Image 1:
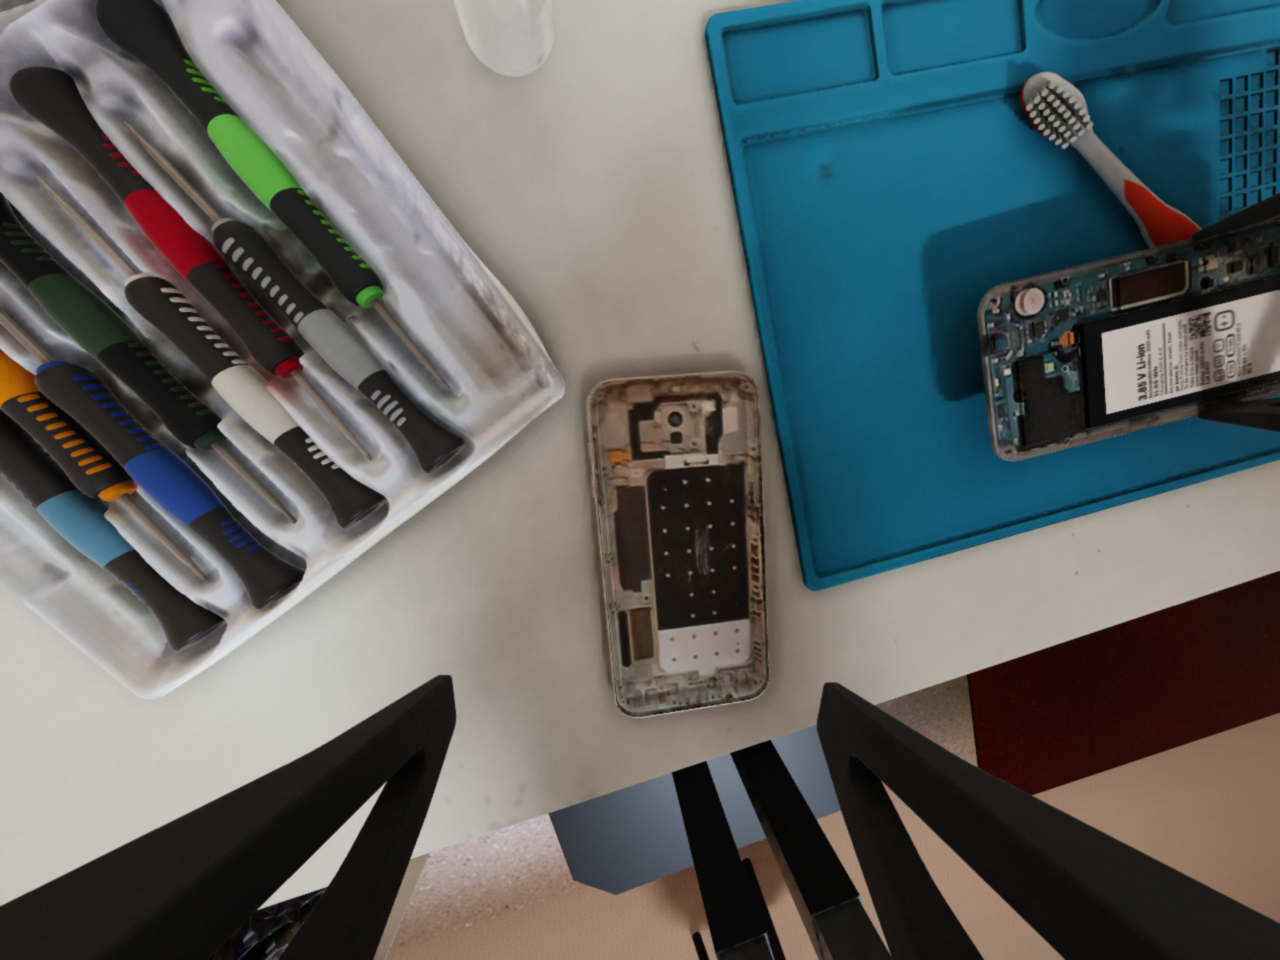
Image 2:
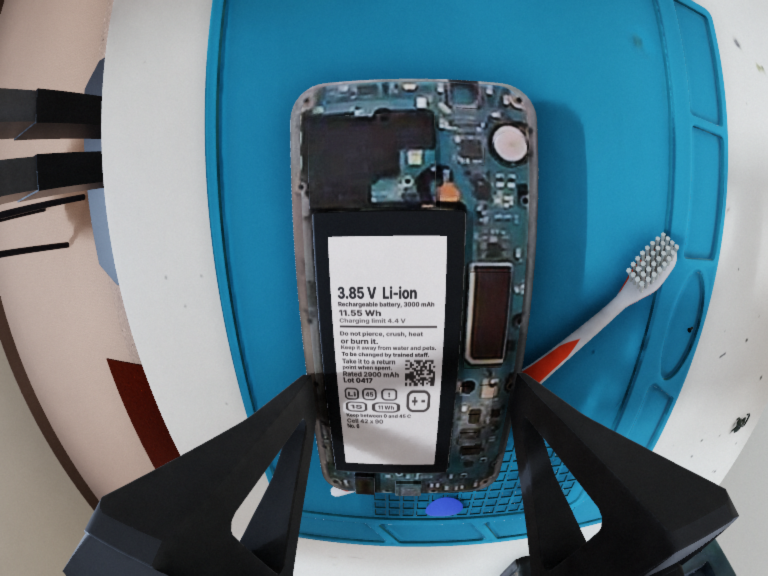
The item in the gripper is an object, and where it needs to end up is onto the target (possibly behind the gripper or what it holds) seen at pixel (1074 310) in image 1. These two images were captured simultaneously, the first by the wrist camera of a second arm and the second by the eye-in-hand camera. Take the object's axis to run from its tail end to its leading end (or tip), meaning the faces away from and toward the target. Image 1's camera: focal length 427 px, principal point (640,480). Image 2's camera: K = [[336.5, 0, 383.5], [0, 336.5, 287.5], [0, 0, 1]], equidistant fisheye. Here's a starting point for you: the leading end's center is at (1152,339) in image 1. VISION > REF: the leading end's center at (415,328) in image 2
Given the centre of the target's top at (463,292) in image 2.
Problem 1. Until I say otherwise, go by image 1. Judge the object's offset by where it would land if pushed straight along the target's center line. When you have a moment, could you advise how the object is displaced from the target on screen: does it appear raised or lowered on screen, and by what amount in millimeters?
Lowered, 18.0 mm

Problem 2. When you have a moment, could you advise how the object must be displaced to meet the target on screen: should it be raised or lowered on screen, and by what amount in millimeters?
Raised, 18.0 mm

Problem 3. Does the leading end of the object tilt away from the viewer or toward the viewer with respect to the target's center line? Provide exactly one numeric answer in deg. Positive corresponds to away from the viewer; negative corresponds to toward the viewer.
3.0

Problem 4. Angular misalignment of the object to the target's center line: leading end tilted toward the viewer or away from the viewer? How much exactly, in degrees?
away, 3.0°

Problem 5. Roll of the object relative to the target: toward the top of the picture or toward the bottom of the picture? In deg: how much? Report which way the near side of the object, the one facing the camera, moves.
down, 0.6°

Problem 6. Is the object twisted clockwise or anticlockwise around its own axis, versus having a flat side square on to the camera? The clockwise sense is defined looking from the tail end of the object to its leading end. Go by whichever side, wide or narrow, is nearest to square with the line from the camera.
anticlockwise

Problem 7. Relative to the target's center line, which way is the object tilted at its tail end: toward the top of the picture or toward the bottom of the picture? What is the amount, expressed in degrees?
0.0°

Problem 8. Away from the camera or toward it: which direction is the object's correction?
Toward the camera.
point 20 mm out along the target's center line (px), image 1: (1130,297)
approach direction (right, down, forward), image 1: [-0.12, -0.14, 0.98]
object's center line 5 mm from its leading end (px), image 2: (416,334)
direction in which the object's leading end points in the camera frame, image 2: [0.06, -0.26, 0.96]
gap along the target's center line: 24.6 mm
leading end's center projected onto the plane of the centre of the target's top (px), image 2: (413,299)
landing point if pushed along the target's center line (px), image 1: (1082,349)
